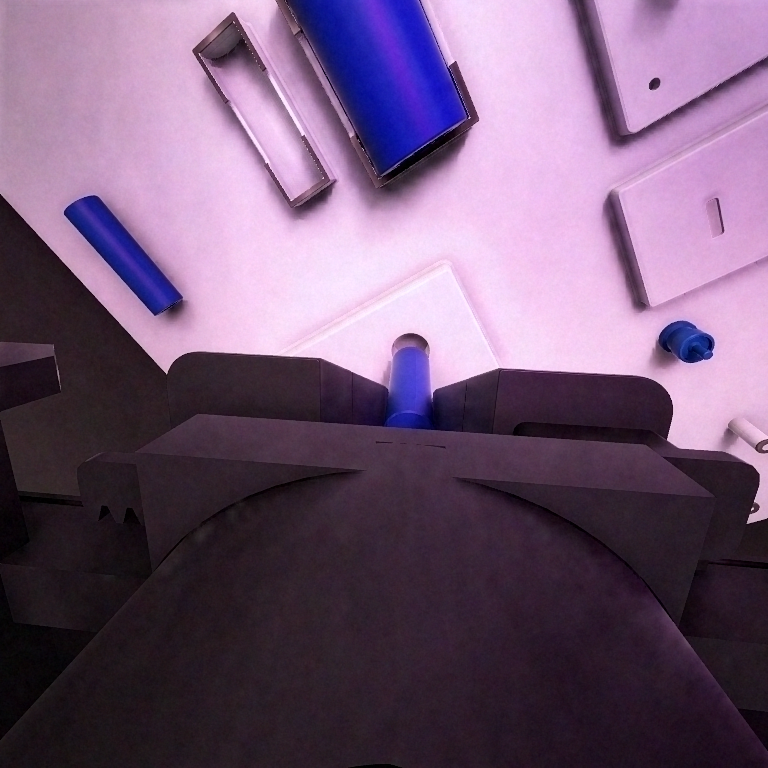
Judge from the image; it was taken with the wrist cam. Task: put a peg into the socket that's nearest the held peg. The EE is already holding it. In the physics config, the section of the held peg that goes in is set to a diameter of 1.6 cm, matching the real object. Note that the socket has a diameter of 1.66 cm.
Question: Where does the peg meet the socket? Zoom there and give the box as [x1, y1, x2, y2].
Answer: [330, 330, 460, 460]
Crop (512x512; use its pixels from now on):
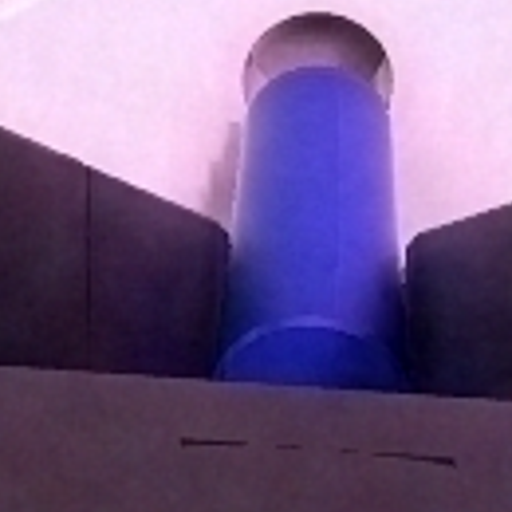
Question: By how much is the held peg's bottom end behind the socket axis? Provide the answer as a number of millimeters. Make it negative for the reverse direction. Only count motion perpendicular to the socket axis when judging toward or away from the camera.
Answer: 1.9
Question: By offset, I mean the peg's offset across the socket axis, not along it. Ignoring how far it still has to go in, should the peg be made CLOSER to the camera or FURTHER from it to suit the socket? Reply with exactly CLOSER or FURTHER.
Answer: CLOSER
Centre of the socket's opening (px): [317, 83]
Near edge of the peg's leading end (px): [319, 63]
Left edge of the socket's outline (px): [242, 82]
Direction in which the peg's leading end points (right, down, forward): [0.07, -0.49, 0.87]
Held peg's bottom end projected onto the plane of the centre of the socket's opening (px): [318, 99]
